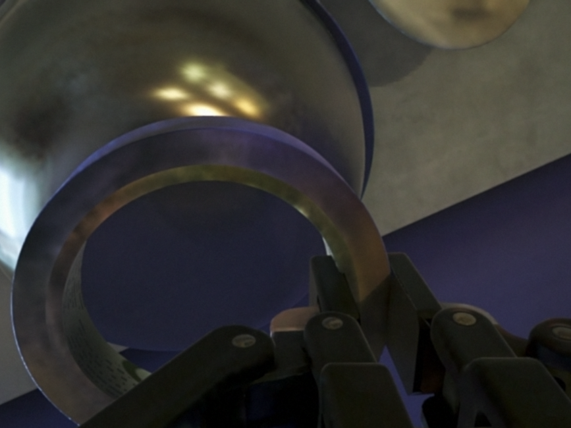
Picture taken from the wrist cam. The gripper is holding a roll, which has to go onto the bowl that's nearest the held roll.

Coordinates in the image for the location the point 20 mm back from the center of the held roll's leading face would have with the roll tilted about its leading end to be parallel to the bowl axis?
(208, 326)
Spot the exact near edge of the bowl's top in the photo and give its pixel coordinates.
(165, 140)
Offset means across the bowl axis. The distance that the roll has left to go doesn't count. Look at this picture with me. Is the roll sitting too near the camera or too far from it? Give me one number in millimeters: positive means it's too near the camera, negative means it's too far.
+23.3 mm
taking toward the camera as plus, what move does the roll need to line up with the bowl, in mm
-23.3 mm
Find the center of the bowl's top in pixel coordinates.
(168, 249)
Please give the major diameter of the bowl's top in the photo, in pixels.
237 px
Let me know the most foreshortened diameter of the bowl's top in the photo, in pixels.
195 px
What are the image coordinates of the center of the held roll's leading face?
(206, 281)
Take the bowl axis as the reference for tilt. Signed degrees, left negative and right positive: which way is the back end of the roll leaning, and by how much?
-5°
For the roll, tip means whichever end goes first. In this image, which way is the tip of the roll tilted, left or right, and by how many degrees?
Right, 5 degrees
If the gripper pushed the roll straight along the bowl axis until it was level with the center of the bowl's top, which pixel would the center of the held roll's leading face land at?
(201, 195)
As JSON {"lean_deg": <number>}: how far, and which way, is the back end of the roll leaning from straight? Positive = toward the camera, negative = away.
{"lean_deg": 13}
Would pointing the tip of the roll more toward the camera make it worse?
No
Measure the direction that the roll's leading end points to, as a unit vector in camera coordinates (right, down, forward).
[-0.03, -0.36, 0.93]
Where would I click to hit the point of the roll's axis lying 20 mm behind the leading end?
(202, 312)
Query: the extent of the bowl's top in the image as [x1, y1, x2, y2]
[47, 140, 283, 337]
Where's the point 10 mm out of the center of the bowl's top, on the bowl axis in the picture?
(167, 264)
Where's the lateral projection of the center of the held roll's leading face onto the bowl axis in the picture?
(165, 343)
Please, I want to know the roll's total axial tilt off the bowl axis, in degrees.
14°
